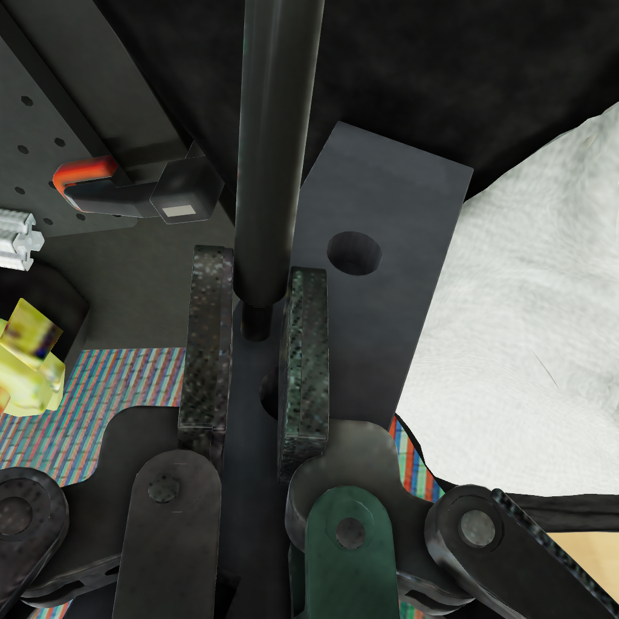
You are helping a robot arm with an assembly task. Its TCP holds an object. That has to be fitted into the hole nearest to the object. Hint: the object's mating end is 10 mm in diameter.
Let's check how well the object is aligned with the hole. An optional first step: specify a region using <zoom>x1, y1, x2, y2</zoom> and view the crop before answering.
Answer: <zoom>10, 130, 380, 500</zoom>
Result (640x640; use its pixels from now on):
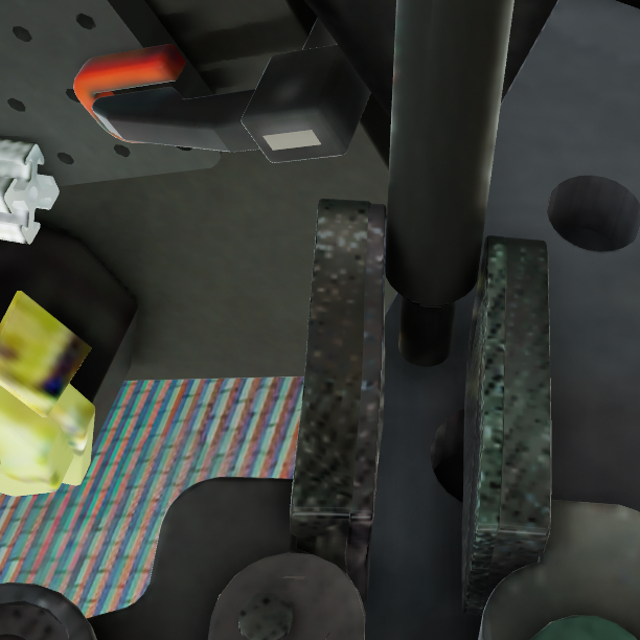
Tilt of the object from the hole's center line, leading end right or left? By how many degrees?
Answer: 1° right
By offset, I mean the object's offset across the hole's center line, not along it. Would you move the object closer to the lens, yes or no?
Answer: Yes
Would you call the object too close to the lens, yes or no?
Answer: No
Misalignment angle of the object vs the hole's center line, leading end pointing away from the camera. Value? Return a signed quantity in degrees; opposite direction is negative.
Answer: -9
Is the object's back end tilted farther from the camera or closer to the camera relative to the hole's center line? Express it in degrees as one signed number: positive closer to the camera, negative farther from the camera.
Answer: -9
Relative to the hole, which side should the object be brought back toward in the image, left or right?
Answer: Right
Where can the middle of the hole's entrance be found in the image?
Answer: (488, 455)
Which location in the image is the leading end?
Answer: (424, 347)
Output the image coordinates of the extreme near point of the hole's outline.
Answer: (480, 508)
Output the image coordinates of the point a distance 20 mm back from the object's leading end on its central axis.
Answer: (436, 220)
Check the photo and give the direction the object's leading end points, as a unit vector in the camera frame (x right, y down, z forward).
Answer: [-0.12, 0.68, 0.72]
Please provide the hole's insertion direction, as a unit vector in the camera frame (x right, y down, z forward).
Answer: [-0.13, 0.55, 0.82]
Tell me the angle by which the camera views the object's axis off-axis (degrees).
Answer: 41
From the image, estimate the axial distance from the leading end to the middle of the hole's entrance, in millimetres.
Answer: 14.1
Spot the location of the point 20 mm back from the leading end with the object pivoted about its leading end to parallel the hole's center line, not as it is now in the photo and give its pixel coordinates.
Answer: (436, 243)
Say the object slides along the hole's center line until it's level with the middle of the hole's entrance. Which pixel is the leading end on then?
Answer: (418, 405)
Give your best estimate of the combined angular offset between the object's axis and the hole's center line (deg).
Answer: 9
